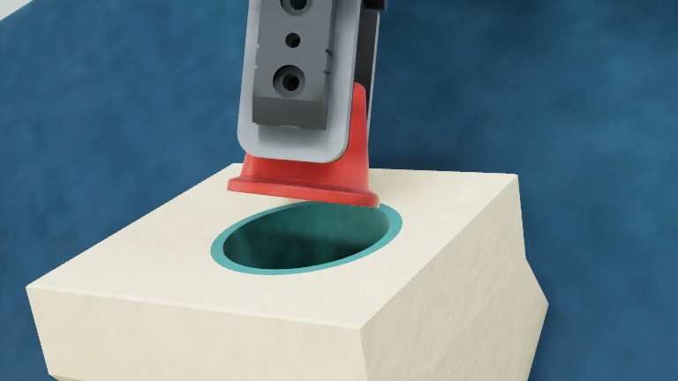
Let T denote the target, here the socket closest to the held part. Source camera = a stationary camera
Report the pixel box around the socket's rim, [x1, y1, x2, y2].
[222, 202, 389, 269]

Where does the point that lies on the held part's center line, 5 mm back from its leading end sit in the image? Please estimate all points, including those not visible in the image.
[305, 176]

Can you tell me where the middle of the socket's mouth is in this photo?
[306, 233]

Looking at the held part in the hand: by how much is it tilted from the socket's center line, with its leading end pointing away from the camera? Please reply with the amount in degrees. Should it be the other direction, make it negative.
-19

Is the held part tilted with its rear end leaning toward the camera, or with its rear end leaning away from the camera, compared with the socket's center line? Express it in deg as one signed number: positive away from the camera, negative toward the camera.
+19

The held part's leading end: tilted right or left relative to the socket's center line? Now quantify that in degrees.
left, 16°

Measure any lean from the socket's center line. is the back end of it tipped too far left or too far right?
right

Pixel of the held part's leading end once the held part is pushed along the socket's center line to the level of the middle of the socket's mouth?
[308, 233]

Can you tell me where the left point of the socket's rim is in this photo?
[222, 247]

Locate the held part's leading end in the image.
[303, 199]

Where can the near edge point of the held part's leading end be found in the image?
[311, 200]

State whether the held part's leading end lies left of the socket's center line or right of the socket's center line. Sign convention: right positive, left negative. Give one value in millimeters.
+0.6

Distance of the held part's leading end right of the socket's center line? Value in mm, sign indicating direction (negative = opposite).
+0.6

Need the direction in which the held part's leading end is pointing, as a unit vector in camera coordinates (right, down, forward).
[-0.11, 0.99, -0.01]

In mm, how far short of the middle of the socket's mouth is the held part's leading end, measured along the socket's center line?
8.2 mm

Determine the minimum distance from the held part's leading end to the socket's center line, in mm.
0.6 mm
